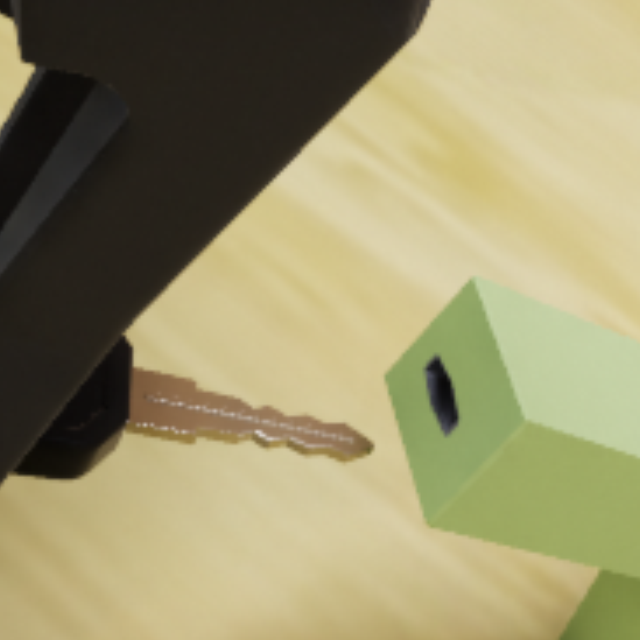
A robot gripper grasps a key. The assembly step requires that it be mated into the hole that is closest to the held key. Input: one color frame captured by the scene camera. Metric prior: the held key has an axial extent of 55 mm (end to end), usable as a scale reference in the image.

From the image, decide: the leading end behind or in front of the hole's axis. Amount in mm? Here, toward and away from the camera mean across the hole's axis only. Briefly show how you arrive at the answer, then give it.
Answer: Leading end at [371, 448], hole at [441, 394]
Gap along the axis ≈ 2.7 mm
Pushed straight in, it lands at [393, 454]
Its miss has a component of 26.1 px away from the viewer
Scale that way ≈ 5.41 px/mm
Offset = 26.1 / 5.41 = 4.8 mm
Answer: behind, 4.8 mm
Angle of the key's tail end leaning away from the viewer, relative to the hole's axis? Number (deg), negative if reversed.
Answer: +13
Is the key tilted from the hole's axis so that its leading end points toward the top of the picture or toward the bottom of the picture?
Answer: up
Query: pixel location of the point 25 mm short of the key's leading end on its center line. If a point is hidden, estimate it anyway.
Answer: [120, 396]
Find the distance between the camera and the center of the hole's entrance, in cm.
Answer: 14.7 cm
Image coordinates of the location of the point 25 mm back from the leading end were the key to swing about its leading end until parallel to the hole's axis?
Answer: [143, 384]
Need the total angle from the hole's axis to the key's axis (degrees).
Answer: 13 degrees
